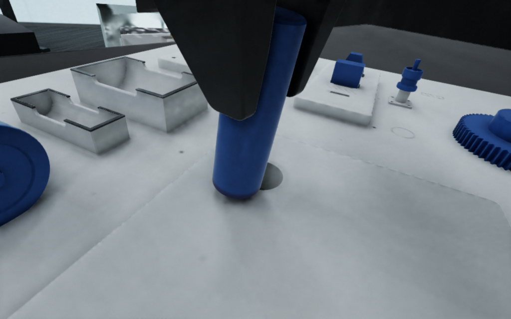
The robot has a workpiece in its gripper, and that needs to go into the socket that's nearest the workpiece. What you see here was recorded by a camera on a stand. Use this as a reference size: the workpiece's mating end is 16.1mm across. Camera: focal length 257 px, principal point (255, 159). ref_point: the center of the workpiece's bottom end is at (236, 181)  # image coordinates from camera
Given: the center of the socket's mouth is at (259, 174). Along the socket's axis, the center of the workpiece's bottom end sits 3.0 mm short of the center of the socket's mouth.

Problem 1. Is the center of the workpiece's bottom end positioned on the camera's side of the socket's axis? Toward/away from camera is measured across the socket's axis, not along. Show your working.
Lower end at (236, 181), socket at (259, 174)
Gap along the axis ≈ 3.0 mm
Pushed straight in, it lands at (236, 187)
Its miss has a component of 16.2 px towards the camera
Scale that way ≈ 1.84 px/mm
Offset = 16.2 / 1.84 = 8.8 mm
Answer: Yes
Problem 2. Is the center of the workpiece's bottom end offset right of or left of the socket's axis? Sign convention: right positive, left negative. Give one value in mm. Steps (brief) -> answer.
Lower end at (236, 181), socket at (259, 174)
Gap along the axis ≈ 3.0 mm
Pushed straight in, it lands at (236, 187)
Its miss has a component of 22.0 px left
Scale that way ≈ 2.87 px/mm
Offset = 22.0 / 2.87 = 7.7 mm
Answer: -7.7
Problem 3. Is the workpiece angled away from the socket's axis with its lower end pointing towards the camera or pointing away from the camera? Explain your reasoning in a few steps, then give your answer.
If it were straight, the workpiece would be seen about 50° from end-on
It's seen about 45° from end-on
Its upper end leans 50 - 45 = 5° towards the camera, so its lower end points away from the camera
Answer: Away
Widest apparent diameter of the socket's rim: 46 px
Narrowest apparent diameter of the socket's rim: 29 px
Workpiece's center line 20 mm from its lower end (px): (246, 131)
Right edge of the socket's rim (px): (283, 176)
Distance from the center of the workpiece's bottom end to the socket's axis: 11.7 mm
